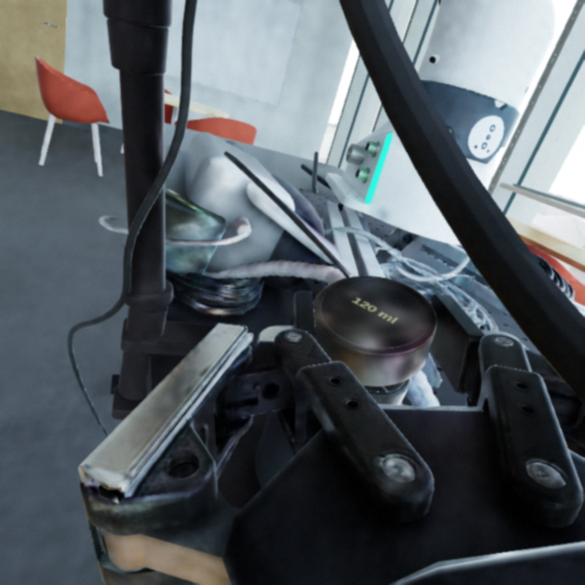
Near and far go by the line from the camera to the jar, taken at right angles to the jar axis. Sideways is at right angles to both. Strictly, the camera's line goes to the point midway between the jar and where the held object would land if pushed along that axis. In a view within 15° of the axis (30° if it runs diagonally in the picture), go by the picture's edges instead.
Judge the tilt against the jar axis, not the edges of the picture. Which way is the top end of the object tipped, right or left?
It's tipped left.

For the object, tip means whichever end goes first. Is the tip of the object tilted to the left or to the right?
The tip is tilted to the right.

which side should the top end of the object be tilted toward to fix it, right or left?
right

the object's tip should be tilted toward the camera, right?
yes

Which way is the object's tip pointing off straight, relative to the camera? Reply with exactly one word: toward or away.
away

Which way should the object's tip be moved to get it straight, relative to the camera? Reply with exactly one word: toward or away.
toward
